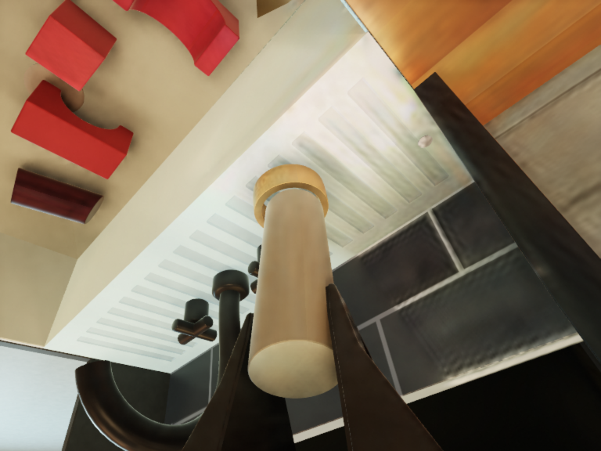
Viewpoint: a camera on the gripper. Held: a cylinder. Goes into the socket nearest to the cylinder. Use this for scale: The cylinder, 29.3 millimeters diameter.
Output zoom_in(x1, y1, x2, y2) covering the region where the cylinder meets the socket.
zoom_in(170, 110, 490, 430)
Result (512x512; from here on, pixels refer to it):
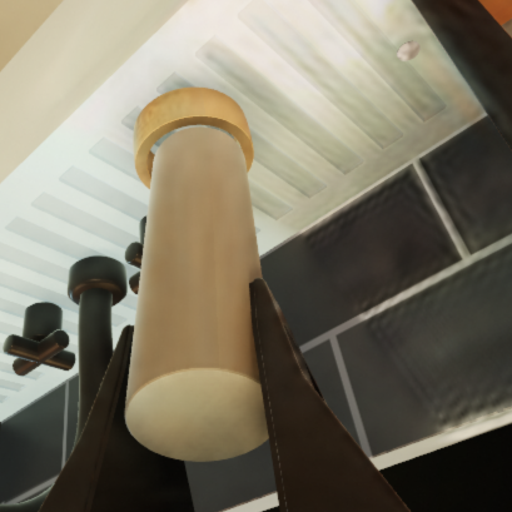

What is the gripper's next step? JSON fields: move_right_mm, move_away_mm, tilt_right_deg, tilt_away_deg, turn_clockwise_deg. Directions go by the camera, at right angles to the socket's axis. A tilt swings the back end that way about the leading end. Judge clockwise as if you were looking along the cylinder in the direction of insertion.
{"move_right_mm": -1.2, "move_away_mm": 7.6, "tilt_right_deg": 5, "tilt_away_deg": 14, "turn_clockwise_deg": 0}

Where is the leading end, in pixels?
(199, 167)

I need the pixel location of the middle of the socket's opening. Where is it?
(195, 162)

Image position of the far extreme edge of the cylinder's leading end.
(204, 204)

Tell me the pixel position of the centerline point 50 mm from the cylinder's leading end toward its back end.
(200, 277)

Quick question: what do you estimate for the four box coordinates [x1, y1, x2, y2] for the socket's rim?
[147, 125, 242, 194]

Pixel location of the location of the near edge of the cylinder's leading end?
(194, 126)

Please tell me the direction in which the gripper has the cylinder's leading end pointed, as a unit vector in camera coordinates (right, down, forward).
[-0.02, -0.56, 0.83]

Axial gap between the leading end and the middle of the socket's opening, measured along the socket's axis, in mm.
10.2 mm

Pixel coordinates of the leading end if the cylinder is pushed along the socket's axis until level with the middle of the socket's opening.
(196, 145)

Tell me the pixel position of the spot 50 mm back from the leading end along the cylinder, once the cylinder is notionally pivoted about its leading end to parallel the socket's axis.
(221, 304)
